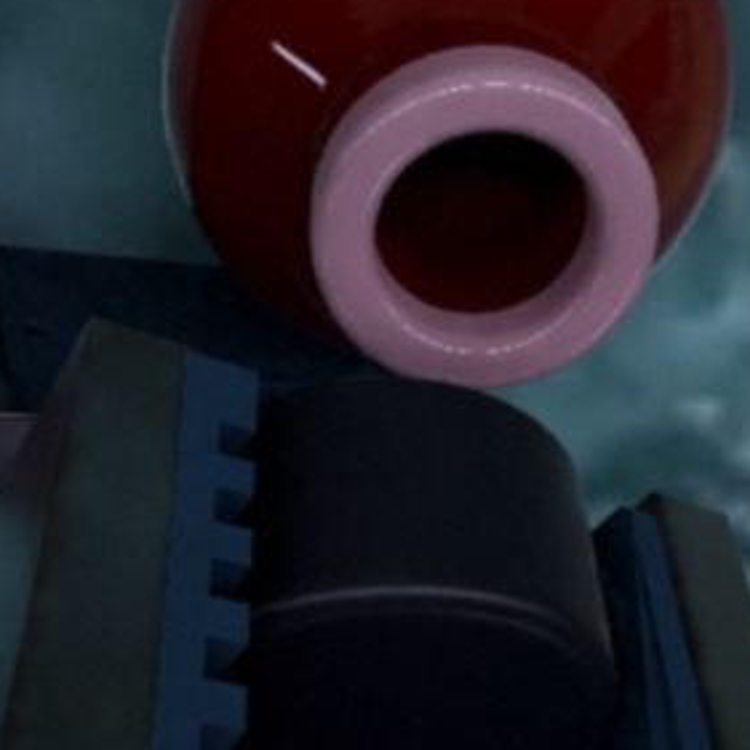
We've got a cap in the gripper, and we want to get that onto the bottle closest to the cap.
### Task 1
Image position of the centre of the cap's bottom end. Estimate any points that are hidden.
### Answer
(372, 518)
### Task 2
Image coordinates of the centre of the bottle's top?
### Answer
(485, 245)
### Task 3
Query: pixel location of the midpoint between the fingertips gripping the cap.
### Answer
(352, 542)
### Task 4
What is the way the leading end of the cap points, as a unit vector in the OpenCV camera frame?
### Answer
[-0.07, -0.67, 0.74]
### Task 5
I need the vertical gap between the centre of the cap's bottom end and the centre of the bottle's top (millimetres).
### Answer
7.5
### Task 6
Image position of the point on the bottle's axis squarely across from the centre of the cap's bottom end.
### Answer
(500, 303)
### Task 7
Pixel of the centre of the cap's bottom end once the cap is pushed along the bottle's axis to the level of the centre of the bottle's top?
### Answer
(367, 447)
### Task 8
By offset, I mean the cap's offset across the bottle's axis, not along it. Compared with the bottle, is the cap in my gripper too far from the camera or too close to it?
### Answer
It's too far from the camera.
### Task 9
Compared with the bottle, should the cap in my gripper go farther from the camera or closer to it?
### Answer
It should go closer to the camera.
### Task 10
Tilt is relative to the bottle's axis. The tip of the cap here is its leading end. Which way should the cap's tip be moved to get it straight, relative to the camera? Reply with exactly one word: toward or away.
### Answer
away
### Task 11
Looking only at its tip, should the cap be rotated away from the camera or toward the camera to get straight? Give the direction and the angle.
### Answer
Away from the camera, 14.5°
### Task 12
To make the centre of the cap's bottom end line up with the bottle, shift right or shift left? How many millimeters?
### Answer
9.3 mm right
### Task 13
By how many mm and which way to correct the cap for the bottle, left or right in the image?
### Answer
9.3 mm right
